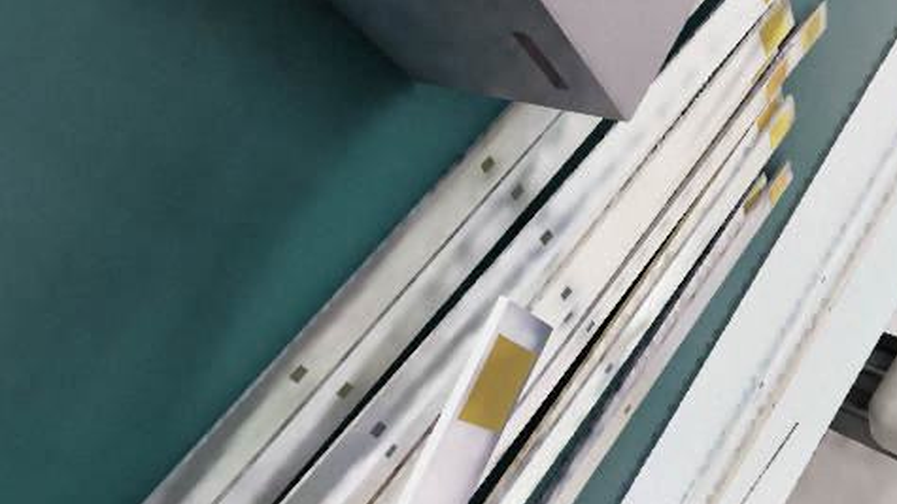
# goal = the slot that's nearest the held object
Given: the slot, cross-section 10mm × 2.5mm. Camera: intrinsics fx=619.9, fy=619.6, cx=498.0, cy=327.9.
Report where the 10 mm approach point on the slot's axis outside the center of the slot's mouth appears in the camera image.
(499, 140)
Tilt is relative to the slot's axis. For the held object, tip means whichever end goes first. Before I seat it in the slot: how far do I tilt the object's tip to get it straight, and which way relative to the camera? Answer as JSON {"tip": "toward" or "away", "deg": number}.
{"tip": "toward", "deg": 2}
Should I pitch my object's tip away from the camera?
No.
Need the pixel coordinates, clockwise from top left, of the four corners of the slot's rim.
(510, 31), (526, 32), (572, 91), (556, 88)
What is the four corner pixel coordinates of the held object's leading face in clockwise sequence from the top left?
(500, 295), (509, 299), (554, 327), (545, 324)
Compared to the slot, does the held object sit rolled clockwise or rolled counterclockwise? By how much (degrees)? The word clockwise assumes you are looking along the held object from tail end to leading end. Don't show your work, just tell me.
0°
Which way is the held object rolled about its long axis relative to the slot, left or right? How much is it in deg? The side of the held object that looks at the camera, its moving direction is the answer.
0°
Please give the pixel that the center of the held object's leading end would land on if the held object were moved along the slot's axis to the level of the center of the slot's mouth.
(645, 102)
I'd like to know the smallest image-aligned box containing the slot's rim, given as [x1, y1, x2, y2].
[510, 31, 572, 91]
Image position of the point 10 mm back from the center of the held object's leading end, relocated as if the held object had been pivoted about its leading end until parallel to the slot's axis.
(482, 395)
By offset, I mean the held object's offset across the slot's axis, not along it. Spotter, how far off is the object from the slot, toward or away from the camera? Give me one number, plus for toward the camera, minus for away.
+4.8 mm
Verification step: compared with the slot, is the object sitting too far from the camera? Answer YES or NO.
NO
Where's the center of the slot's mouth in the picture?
(542, 62)
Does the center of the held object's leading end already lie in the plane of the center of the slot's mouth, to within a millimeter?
no
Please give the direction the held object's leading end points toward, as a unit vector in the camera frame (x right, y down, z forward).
[0.44, -0.90, 0.04]
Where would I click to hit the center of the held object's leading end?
(528, 312)
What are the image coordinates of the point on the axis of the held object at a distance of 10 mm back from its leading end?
(486, 397)
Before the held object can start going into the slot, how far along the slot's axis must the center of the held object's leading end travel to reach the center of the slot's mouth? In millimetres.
25.4 mm
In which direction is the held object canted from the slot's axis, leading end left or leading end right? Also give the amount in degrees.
3° left
